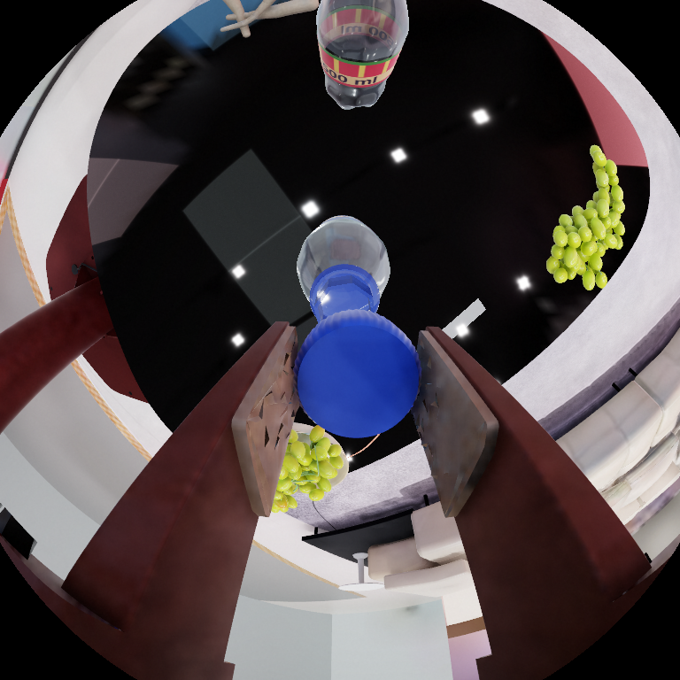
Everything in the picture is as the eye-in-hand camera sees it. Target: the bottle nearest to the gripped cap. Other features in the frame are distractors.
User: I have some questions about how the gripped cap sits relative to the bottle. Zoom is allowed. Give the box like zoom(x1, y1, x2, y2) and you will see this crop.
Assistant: zoom(200, 200, 430, 430)
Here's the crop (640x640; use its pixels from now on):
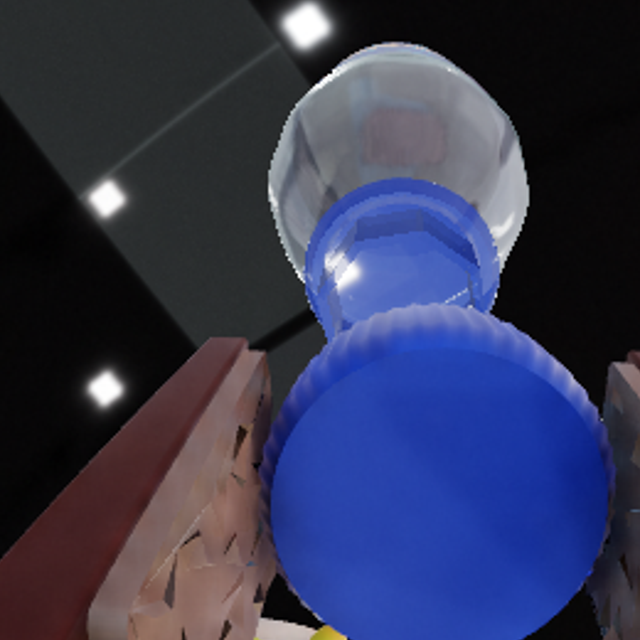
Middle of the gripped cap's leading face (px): (431, 456)
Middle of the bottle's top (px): (403, 313)
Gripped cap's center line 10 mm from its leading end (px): (437, 491)
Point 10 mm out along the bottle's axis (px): (404, 342)
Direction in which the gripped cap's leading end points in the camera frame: [0.01, -0.22, 0.98]
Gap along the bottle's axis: 37 mm
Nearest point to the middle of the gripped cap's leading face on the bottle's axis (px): (408, 456)
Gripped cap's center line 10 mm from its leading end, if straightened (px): (436, 518)
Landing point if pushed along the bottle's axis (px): (419, 313)

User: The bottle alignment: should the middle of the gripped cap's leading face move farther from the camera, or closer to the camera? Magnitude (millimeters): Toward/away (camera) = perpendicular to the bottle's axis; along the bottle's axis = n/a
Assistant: 0 mm

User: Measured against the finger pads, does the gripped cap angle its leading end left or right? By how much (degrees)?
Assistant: 0°

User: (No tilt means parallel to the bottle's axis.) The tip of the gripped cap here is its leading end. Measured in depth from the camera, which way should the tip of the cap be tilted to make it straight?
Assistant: Toward the camera

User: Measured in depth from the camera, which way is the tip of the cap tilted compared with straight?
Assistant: Away from the camera
